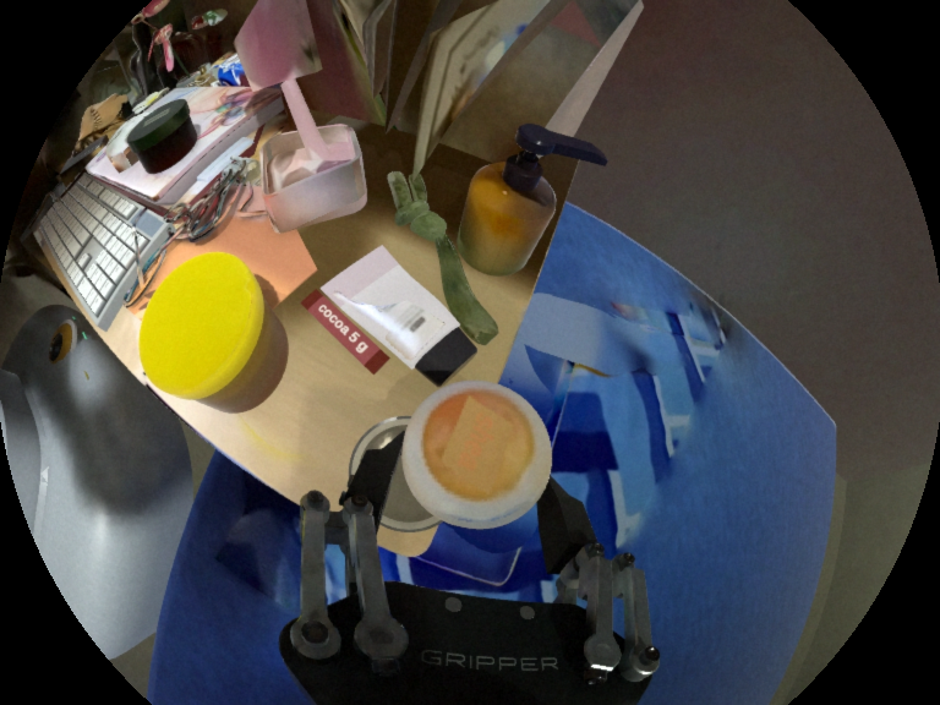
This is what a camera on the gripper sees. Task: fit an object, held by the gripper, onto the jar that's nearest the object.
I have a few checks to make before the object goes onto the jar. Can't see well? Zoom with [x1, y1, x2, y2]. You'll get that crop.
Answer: [240, 250, 620, 630]
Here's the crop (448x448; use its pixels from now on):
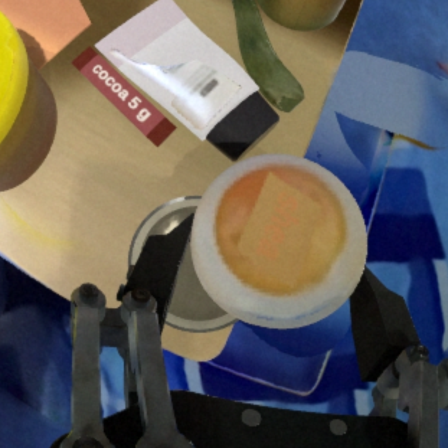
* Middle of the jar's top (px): (197, 264)
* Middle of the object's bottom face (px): (275, 244)
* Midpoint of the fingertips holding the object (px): (274, 235)
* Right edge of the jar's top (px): (268, 265)
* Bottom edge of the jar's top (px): (197, 333)
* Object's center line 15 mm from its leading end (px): (284, 237)
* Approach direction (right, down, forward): [-0.18, 0.35, 0.92]
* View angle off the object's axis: 17 degrees
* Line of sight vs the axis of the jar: 1 degree
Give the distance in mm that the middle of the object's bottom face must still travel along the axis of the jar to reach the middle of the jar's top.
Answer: Can't tell exactly when looking along the axis: probably 6 to 24 mm. A look from the side would settle it.
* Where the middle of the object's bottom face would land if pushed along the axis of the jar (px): (269, 245)
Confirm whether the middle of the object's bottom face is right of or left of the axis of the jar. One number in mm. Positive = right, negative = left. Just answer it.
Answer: 31.5
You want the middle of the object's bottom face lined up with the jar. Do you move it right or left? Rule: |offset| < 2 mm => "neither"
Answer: Left
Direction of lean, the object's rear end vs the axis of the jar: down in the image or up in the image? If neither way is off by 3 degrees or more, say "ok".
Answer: Up
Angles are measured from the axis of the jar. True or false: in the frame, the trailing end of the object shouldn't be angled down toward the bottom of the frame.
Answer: False
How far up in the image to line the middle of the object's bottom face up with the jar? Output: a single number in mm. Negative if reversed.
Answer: -9.4
